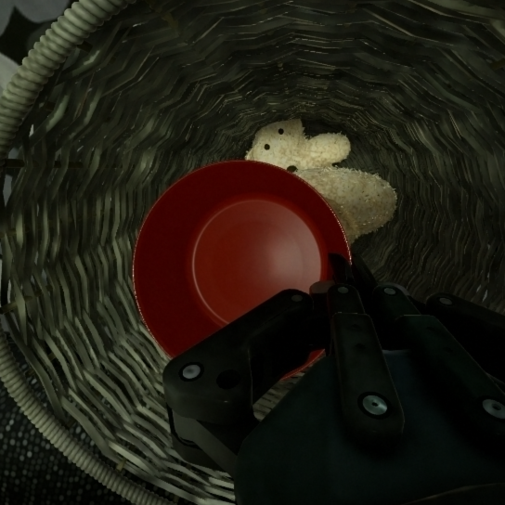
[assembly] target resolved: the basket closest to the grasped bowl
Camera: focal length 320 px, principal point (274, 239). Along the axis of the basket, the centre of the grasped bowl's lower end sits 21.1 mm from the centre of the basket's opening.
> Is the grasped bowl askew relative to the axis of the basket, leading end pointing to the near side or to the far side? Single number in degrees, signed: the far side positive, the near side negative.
18
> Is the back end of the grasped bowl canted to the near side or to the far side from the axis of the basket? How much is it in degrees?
18 degrees to the near side
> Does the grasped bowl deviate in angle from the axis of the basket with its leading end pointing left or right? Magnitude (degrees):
8 degrees right
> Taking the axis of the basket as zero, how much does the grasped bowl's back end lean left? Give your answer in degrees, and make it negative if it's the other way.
8
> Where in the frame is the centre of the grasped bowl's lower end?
(255, 265)
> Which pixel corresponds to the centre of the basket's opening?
(305, 253)
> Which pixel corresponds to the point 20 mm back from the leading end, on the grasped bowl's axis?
(248, 268)
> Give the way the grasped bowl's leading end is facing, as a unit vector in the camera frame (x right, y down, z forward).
[0.16, -0.01, 0.99]
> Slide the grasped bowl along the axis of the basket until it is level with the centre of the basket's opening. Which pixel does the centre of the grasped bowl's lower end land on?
(256, 254)
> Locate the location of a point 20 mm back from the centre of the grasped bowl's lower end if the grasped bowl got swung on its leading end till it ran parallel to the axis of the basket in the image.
(254, 278)
